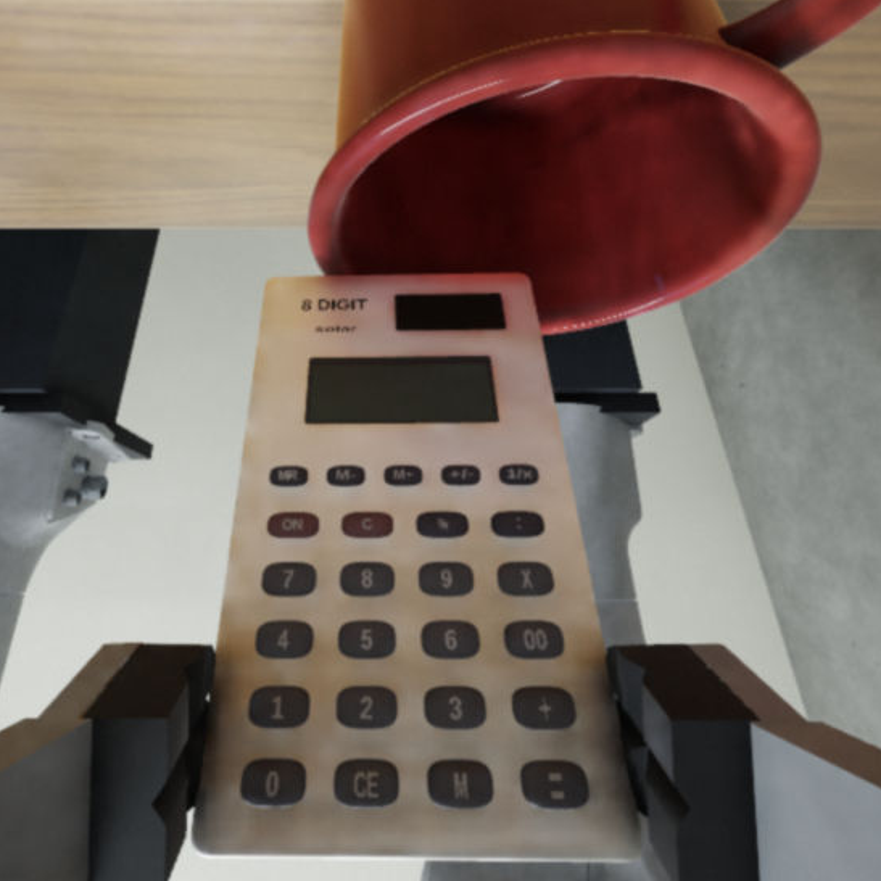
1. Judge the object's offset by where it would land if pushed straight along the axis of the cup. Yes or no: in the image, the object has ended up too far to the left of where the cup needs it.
Yes

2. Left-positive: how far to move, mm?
-28.7 mm

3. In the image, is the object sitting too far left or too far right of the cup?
Left

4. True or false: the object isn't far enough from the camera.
False

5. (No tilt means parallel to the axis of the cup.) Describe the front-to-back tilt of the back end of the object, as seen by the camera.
Leaning toward the camera
